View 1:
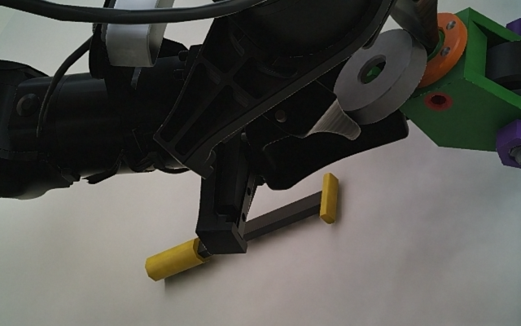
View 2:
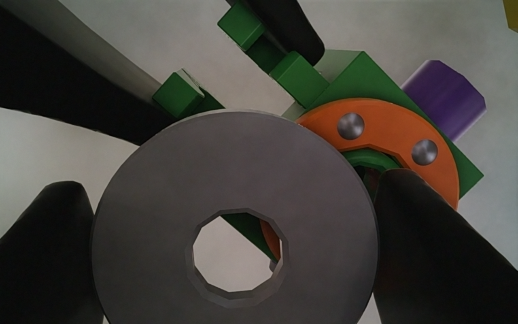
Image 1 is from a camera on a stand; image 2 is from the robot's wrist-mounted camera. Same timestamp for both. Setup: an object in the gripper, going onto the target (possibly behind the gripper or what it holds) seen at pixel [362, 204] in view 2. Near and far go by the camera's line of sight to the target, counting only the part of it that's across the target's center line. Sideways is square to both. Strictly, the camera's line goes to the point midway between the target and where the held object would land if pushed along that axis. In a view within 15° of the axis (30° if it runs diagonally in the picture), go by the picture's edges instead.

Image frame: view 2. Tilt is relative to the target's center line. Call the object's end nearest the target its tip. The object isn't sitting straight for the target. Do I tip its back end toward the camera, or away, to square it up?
Away
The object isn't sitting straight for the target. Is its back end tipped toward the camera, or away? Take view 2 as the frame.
Toward
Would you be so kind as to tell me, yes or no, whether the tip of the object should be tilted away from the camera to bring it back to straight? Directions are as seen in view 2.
No
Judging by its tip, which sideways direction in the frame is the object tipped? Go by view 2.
Left
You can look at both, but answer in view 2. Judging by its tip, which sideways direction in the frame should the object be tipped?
Right
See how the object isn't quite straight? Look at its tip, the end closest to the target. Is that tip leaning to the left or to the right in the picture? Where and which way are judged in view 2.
Left
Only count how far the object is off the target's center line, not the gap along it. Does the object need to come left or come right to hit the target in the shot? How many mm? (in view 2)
Right, 24.2 mm
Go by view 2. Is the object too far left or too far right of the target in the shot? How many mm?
Left, 24.2 mm
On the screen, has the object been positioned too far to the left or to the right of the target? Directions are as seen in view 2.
It has been positioned too far to the left.
